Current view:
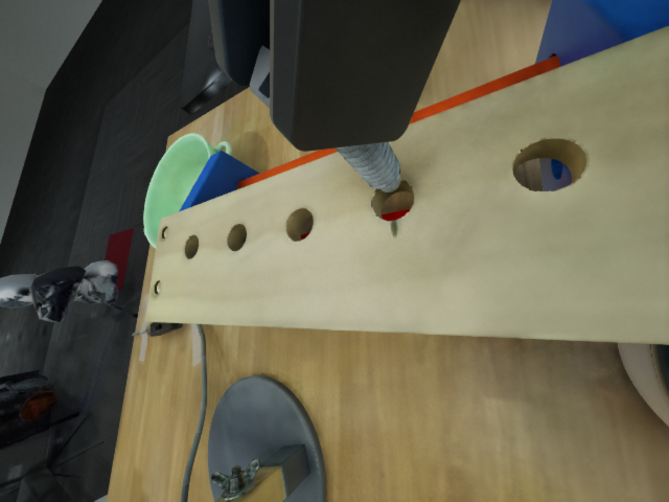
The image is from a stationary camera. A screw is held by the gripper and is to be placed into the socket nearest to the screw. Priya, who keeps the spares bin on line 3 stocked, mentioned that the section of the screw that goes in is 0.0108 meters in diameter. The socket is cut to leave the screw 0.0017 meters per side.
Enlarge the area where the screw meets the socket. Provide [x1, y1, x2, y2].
[320, 120, 440, 240]
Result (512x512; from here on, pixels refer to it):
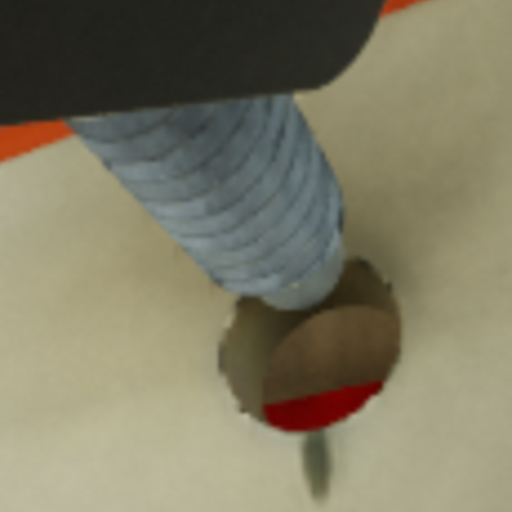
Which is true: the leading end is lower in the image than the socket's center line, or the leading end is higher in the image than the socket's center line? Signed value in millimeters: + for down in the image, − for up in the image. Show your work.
Leading end at [300, 268], socket at [307, 342]
Gap along the axis ≈ 1.9 mm
Pushed straight in, it lands at [307, 278]
Its miss has a component of 63.7 px up in the image
Scale that way ≈ 11.65 px/mm
Offset = 63.7 / 11.65 = 5.5 mm
Final answer: -5.5
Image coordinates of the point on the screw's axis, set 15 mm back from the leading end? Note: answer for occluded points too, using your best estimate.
[235, 178]
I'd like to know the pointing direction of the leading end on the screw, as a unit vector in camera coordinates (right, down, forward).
[0.49, 0.14, 0.86]
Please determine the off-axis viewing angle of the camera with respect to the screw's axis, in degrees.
29°
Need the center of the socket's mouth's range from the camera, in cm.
8.4 cm
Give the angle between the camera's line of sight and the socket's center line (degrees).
27°
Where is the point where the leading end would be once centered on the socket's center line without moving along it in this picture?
[300, 333]
